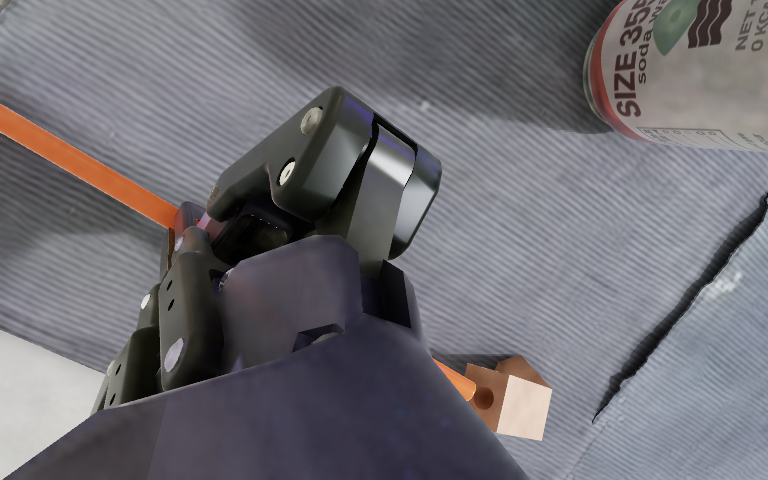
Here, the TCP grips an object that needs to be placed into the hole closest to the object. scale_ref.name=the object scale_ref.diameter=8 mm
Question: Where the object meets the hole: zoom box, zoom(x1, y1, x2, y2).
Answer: zoom(420, 340, 520, 440)
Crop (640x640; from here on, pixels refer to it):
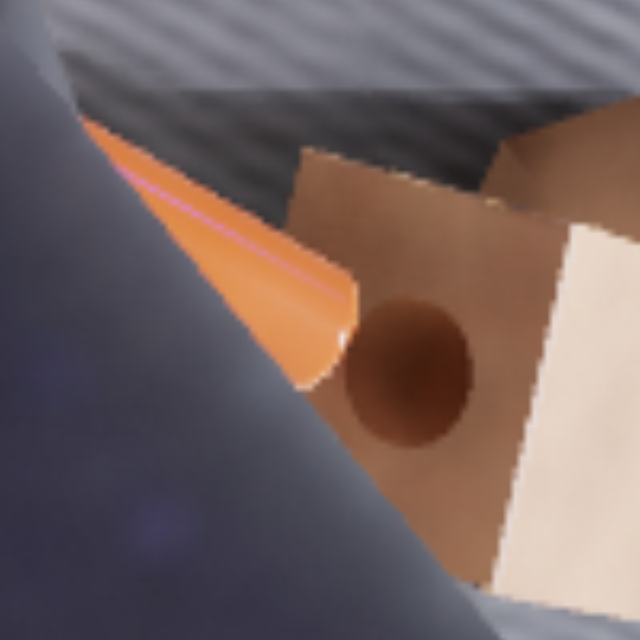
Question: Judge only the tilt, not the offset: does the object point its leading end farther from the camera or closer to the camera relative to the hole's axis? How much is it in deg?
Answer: closer, 27 degrees
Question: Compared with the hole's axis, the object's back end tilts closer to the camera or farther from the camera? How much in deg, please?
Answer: farther, 27 degrees
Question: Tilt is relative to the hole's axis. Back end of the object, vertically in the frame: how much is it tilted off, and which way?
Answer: 14°, up
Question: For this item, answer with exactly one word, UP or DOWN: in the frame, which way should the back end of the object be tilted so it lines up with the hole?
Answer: DOWN
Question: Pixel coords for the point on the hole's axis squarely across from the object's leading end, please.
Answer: (337, 353)
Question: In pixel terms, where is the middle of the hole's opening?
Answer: (407, 372)
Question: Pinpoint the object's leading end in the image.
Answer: (319, 330)
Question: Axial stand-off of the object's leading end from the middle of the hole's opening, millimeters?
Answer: 8.2 mm
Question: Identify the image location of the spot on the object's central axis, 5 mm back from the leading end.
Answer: (256, 293)
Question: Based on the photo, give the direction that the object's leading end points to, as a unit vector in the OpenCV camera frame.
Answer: [0.83, 0.52, 0.19]
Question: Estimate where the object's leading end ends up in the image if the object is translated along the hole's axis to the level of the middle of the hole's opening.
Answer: (389, 349)
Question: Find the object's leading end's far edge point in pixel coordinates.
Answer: (286, 330)
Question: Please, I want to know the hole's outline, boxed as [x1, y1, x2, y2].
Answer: [344, 296, 472, 449]
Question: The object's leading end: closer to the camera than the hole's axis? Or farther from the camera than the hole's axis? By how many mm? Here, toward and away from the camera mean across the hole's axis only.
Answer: farther, 1.6 mm
